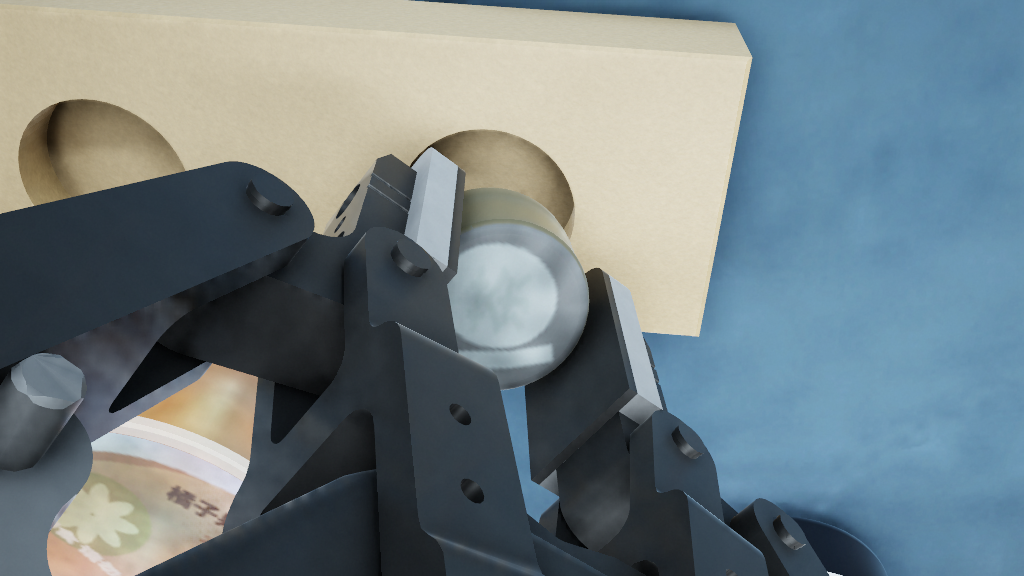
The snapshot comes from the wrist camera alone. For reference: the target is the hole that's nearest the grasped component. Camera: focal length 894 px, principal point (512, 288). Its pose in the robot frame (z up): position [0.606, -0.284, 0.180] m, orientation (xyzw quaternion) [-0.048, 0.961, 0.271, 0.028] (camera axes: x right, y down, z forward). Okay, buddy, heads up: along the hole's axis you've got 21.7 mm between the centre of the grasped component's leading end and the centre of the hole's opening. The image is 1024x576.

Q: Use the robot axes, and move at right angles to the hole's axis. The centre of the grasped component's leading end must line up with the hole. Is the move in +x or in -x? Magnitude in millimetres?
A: +x, 2.3 mm

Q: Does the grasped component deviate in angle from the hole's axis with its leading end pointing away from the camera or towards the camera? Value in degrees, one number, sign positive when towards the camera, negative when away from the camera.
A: -13

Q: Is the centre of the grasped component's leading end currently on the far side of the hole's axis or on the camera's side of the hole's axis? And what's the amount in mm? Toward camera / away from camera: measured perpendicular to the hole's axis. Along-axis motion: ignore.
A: Far side, 0.1 mm

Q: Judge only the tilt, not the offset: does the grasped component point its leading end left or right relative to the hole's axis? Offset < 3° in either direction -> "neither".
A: Left

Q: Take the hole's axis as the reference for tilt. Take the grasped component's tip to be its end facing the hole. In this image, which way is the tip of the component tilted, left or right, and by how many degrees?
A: Left, 11 degrees

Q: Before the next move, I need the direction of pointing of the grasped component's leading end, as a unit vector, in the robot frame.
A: [0.22, 0.19, -0.96]

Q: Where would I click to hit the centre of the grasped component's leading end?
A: (486, 272)

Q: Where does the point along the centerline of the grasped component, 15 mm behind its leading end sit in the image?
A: (498, 304)

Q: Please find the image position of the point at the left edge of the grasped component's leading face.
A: (399, 258)

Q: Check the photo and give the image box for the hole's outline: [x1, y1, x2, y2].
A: [398, 129, 574, 288]

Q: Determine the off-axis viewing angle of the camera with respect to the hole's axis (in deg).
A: 27°

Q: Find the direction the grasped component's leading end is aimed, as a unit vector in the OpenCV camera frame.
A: [-0.16, -0.36, 0.92]

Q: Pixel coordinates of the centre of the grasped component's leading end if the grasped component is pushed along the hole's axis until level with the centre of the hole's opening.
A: (497, 216)

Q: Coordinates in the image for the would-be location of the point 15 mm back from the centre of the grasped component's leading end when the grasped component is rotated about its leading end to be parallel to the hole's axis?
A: (476, 318)
